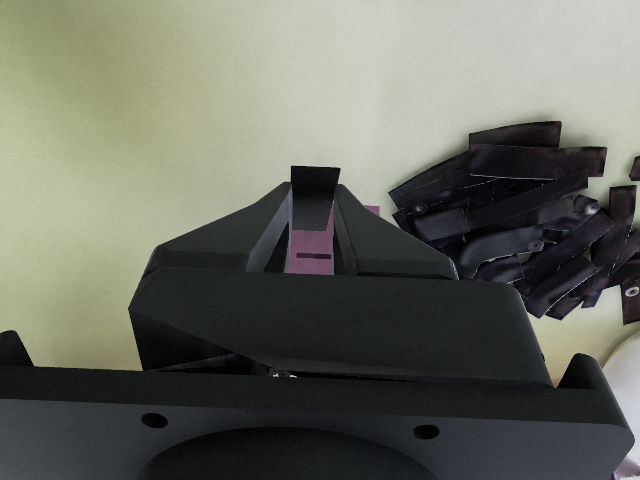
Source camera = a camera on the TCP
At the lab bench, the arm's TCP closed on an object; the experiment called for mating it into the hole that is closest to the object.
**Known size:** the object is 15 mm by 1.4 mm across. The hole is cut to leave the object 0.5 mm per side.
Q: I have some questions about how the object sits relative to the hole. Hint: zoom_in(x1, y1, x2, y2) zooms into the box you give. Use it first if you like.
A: zoom_in(230, 140, 400, 310)
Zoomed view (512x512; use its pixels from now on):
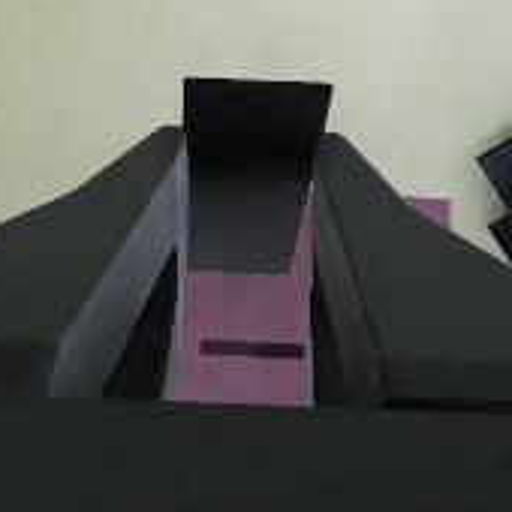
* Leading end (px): [235, 269]
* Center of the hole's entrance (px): [252, 349]
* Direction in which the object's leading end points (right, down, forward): [-0.06, 0.30, 0.95]
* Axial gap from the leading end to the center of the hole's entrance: 30.2 mm
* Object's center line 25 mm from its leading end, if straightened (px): [243, 176]
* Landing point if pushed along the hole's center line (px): [227, 357]
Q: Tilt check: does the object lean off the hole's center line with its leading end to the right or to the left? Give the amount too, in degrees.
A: Left, 1°
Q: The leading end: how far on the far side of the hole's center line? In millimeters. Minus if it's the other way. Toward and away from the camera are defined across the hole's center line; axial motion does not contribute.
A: -1.8
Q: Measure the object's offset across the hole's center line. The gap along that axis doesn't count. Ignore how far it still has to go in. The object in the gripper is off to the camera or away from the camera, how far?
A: To the camera, 1.8 mm.
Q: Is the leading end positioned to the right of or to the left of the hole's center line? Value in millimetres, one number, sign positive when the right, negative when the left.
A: -3.5
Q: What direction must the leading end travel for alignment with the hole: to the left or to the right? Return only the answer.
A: Right
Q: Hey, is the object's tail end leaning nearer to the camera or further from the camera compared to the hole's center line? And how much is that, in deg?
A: Nearer, 8°
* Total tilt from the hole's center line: 8°
